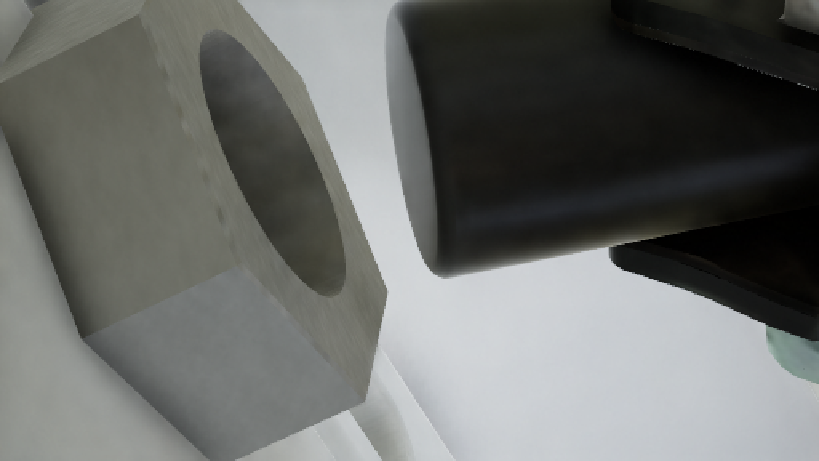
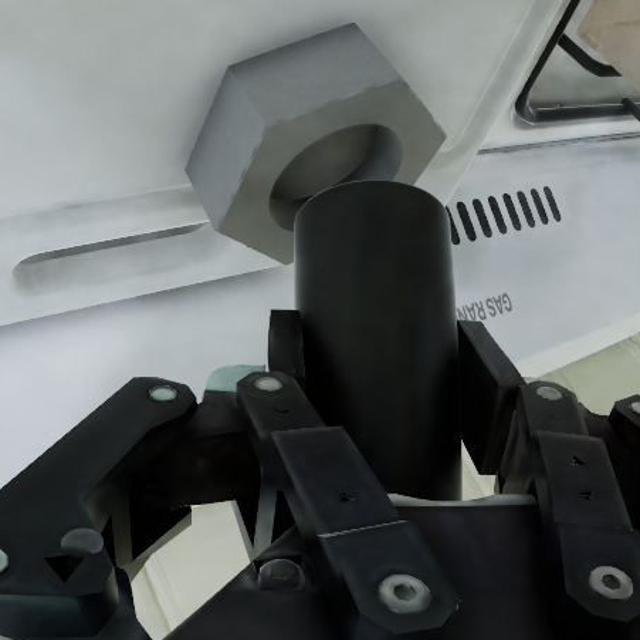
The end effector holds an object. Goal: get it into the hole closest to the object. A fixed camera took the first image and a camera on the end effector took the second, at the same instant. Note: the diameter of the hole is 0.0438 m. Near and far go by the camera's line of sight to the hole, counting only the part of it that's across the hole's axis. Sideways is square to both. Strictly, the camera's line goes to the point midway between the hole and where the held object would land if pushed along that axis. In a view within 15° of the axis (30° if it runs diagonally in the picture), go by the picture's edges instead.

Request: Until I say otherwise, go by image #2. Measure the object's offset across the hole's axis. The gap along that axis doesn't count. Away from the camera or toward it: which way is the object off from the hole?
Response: toward
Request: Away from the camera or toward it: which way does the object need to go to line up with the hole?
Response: away
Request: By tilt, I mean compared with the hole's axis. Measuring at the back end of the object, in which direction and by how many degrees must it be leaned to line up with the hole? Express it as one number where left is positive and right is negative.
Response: -26°
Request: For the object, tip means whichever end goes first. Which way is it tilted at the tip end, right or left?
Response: right
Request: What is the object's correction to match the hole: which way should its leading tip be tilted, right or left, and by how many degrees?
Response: Left, 26 degrees
